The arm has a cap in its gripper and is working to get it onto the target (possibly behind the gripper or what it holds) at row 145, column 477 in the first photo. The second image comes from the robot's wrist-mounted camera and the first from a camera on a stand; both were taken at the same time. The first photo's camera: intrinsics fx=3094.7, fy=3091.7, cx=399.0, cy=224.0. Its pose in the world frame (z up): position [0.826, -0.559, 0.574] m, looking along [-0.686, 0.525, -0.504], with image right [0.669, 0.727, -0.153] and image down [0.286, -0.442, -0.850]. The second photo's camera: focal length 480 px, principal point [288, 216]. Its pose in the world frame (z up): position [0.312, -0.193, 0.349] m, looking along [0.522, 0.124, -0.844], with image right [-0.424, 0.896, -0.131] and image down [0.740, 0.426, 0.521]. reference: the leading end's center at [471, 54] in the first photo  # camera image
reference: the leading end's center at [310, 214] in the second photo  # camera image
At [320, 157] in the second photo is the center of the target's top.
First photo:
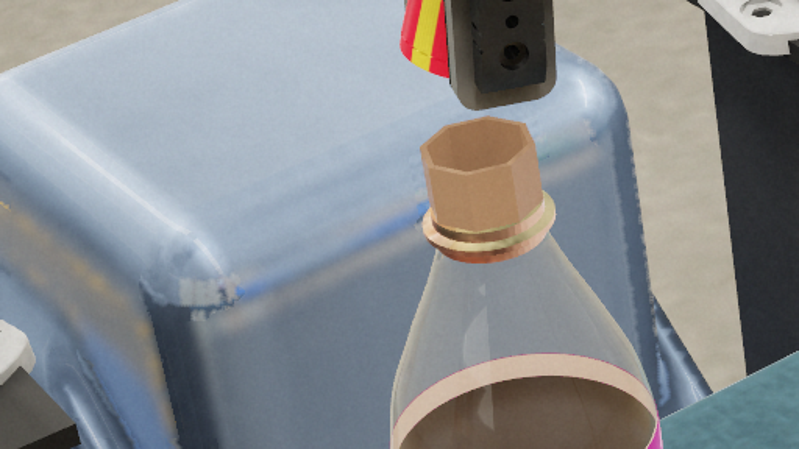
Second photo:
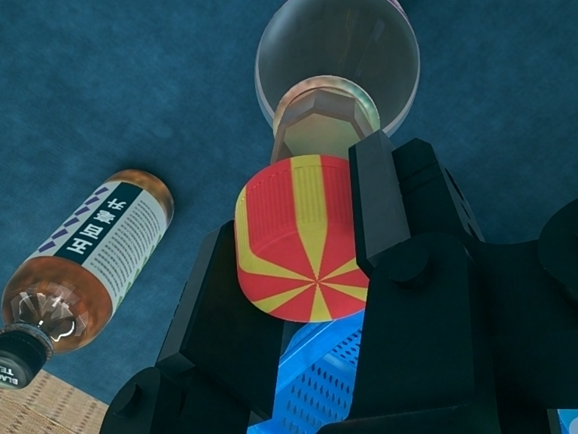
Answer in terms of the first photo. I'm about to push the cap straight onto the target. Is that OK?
No. Swing the cap's rear end 15° to the left and 4° nearer to the camera, pivoting on its leading end. Move the cap 2 mm to the left and 1 mm further from the camera. Then slide it straight on.
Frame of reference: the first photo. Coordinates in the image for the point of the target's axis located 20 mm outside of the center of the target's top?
[464, 66]
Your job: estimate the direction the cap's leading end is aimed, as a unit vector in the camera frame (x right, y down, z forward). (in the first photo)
[-0.11, 0.89, 0.44]
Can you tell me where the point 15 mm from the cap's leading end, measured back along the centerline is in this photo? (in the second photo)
[316, 269]
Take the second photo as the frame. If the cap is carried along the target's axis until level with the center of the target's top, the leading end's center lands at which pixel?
[318, 166]
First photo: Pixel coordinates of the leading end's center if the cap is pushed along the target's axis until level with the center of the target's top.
[486, 146]
